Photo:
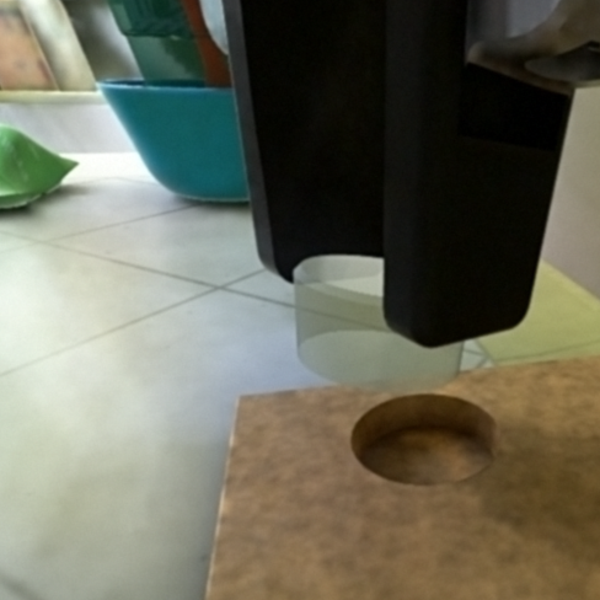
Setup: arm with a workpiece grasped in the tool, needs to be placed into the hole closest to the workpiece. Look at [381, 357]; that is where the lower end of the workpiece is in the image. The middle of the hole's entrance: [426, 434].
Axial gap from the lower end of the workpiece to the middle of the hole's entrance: 13.2 mm
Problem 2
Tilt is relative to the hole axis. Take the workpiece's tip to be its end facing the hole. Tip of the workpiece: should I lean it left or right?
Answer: Right.
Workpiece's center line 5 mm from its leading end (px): [383, 328]
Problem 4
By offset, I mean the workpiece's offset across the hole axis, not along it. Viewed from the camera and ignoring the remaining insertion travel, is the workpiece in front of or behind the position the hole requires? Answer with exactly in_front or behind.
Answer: behind
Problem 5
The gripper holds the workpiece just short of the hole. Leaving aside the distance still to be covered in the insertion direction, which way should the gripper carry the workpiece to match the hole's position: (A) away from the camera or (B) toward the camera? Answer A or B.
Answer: B
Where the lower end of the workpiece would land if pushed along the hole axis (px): [387, 421]
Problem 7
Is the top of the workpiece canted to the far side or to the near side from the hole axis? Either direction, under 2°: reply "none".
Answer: Far side
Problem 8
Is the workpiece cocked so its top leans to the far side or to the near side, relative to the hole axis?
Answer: Far side
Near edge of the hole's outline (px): [432, 485]
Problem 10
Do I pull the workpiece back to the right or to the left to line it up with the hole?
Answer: right
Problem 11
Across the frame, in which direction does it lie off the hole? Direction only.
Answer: left
